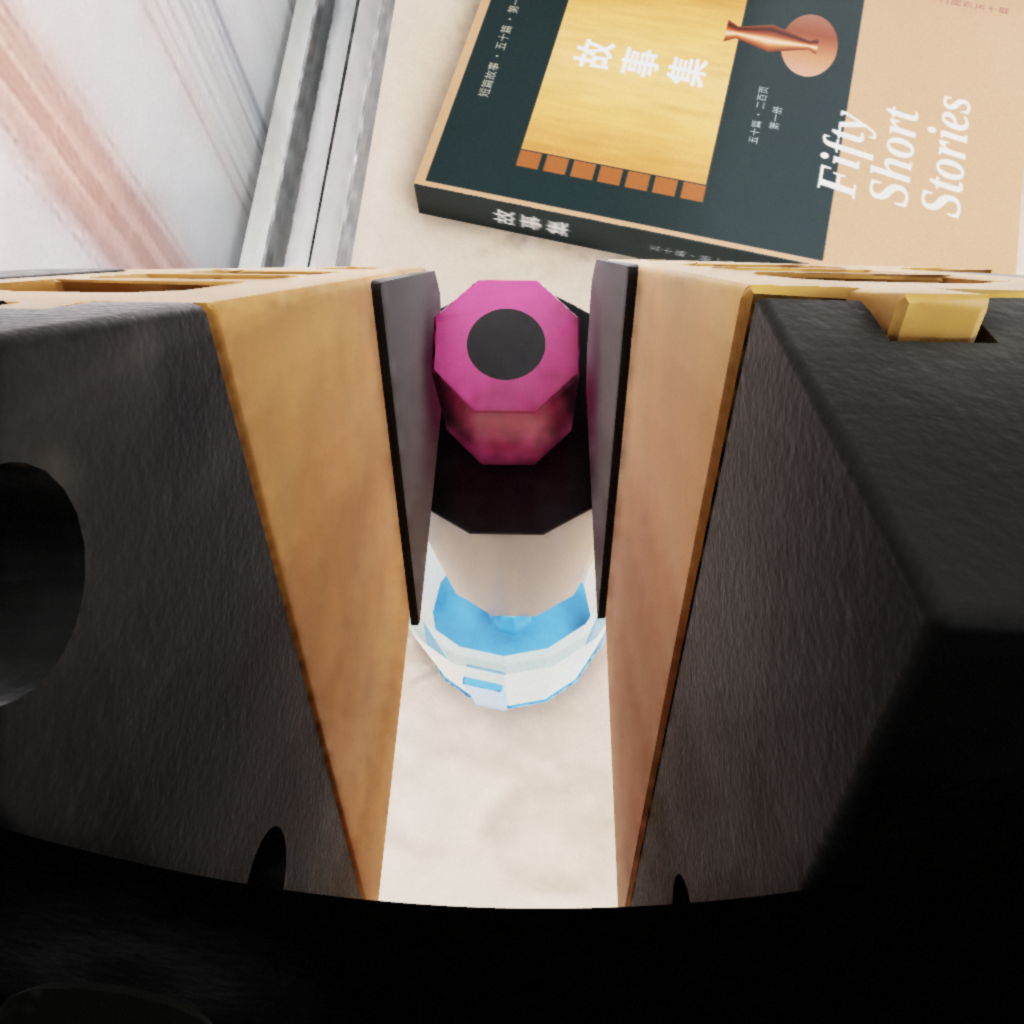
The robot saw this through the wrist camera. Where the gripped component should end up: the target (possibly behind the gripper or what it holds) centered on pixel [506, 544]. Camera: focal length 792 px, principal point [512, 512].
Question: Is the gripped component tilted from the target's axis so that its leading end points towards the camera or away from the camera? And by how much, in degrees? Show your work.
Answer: If it were straight, the gripped component would be seen about 17° from end-on
It's seen about 14° from end-on
Its upper end leans 17 - 14 = 3° towards the camera, so its leading end points away from the camera
Final answer: Away, 3°

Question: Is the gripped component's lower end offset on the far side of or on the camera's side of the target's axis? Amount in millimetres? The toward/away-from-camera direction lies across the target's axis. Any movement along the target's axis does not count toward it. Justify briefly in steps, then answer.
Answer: Leading end at [515, 537], target at [506, 544]
Gap along the axis ≈ 3.2 mm
Pushed straight in, it lands at [515, 542]
Its miss has a component of 1.7 px away from the camera
Scale that way ≈ 4.62 px/mm
Offset = 1.7 / 4.62 = 0.4 mm
Final answer: Far side, 0.4 mm

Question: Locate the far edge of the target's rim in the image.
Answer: [500, 443]

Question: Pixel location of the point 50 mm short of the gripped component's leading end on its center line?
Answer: [511, 455]

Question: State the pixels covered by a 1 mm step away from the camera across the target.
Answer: 4.6

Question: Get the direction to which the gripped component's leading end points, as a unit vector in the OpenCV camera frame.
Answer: [0.02, 0.27, 0.96]

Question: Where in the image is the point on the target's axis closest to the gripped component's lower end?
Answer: [505, 540]
